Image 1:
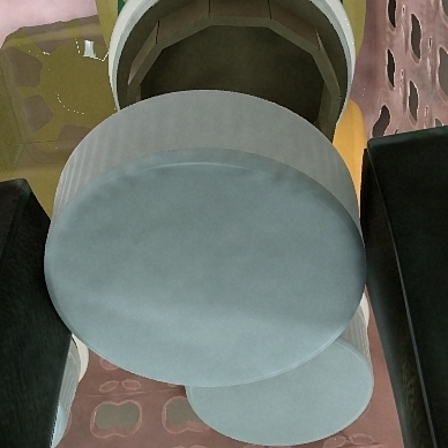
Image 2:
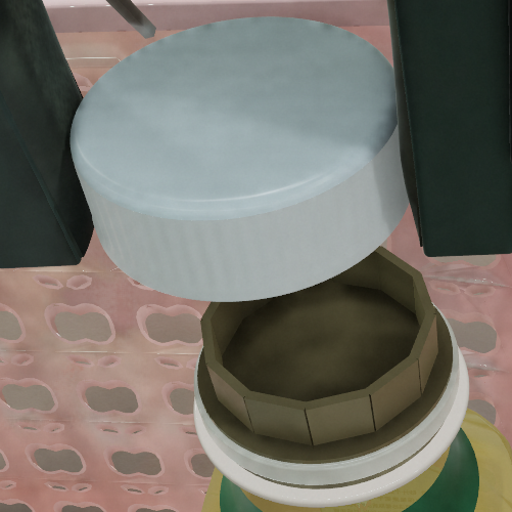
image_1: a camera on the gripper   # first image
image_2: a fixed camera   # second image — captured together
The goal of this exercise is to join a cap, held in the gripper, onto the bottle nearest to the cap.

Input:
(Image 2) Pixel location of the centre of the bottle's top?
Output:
(316, 315)

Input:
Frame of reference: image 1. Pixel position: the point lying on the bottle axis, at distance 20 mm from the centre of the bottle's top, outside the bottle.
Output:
(233, 192)

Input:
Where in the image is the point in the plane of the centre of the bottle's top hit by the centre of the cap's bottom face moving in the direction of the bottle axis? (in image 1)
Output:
(206, 129)

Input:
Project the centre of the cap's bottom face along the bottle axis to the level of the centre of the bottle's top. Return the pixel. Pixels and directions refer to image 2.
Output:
(286, 323)

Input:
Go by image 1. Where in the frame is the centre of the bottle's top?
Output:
(231, 116)

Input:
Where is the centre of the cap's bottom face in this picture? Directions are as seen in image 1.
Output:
(204, 220)

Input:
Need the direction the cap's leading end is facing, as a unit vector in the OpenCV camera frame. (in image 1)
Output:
[0.06, -0.62, 0.78]

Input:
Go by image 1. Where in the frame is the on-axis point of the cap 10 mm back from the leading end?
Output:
(203, 273)

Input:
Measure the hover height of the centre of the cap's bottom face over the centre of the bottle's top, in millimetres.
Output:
23.3 mm

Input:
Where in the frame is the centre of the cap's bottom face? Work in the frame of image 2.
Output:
(255, 190)

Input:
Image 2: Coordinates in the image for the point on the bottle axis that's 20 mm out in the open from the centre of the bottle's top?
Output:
(295, 203)

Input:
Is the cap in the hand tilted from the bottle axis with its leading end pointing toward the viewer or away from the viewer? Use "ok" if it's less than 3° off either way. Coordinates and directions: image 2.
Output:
ok

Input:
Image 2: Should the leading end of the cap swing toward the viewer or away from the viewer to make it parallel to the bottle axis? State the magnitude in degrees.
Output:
Toward, 1°

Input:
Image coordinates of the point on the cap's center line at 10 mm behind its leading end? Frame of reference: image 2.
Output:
(239, 121)

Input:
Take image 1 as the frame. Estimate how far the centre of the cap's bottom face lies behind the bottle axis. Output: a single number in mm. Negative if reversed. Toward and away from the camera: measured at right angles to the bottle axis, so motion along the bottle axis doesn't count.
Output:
2.2

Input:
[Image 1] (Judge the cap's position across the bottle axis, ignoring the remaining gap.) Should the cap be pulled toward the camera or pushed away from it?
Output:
pulled

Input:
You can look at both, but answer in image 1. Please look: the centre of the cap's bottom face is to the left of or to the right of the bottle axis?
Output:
Left

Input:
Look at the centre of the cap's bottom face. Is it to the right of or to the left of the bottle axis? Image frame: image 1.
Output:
Left

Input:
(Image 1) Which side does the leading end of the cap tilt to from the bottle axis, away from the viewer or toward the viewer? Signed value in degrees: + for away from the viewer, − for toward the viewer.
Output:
-1

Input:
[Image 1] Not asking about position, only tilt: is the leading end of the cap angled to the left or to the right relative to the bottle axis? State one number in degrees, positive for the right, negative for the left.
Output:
0
